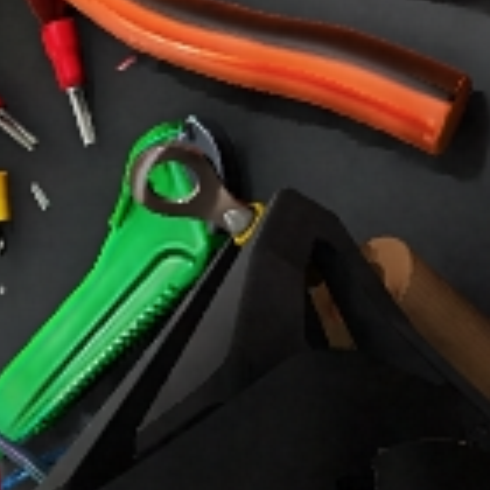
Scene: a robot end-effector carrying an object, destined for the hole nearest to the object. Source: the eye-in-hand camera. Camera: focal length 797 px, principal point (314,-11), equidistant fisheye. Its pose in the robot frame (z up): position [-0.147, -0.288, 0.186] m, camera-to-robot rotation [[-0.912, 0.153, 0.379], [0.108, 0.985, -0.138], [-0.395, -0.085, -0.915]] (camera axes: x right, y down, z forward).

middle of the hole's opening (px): (355,291)
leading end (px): (320,263)
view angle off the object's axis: 60 deg
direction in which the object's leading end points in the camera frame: [0.76, 0.56, 0.32]
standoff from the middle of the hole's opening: 9.4 mm
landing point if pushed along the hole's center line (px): (349,287)
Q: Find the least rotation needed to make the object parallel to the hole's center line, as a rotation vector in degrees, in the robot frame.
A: [8, -1, -7]
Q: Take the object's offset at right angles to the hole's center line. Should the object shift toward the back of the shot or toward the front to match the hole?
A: Toward the front
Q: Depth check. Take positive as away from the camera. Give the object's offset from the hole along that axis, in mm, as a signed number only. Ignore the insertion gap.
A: +2.8
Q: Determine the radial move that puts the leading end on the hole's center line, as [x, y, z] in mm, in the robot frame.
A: [-1.9, 0.4, 1.9]
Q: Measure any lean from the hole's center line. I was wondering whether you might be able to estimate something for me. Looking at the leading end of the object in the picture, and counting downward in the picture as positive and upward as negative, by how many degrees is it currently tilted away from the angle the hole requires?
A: -10°
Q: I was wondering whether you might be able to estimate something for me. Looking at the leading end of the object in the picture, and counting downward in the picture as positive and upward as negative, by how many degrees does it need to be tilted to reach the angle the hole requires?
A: +10°
